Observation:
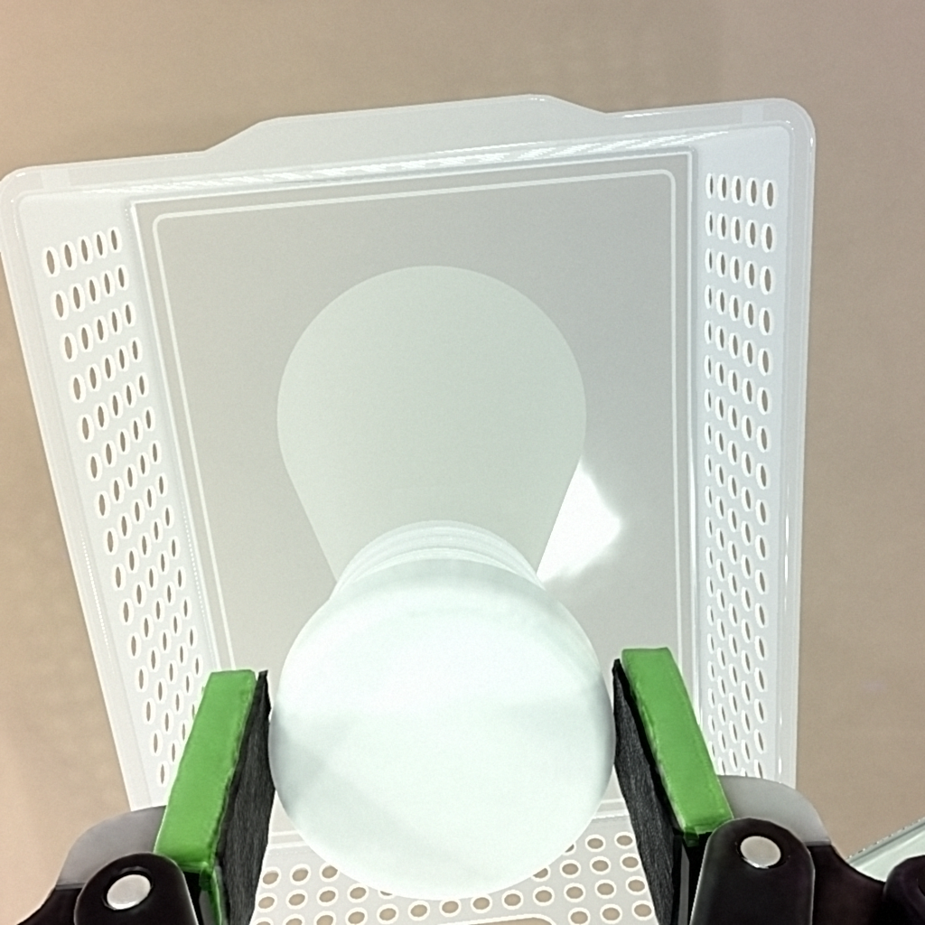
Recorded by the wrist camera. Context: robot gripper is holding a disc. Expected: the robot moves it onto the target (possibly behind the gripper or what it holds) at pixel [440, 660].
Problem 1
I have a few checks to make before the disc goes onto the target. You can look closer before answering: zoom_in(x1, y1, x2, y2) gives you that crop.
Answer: zoom_in(190, 365, 750, 925)
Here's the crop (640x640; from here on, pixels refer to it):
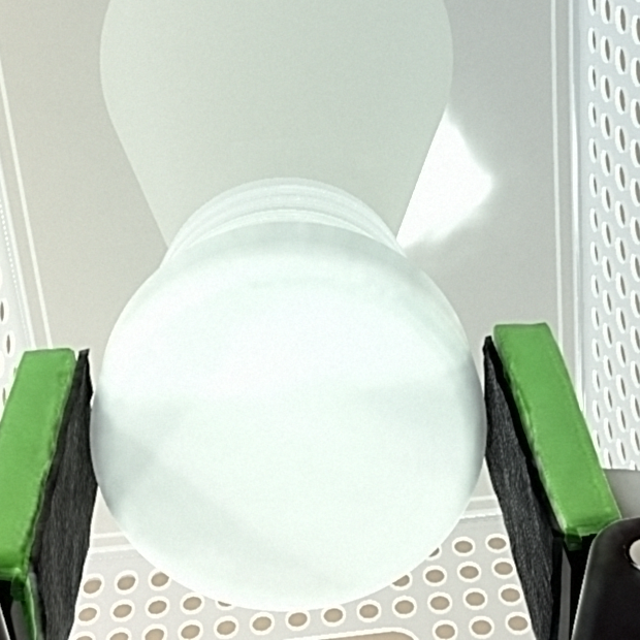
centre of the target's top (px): (286, 338)
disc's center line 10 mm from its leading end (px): (289, 430)
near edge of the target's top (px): (282, 211)
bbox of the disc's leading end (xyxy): [100, 218, 472, 553]
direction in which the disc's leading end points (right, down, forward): [-0.04, -0.26, 0.96]
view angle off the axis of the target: 30°
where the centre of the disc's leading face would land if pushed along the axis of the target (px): (285, 302)
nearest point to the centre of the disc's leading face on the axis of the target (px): (288, 433)
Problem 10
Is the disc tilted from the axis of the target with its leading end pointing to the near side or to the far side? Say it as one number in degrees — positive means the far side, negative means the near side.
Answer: +4
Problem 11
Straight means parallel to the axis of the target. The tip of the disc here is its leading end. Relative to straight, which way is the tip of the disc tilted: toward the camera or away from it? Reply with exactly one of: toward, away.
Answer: away
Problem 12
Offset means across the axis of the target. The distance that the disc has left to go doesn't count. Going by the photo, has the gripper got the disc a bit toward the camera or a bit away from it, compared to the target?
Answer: A bit toward the camera, 6.7 mm.
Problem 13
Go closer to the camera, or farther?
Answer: Farther.
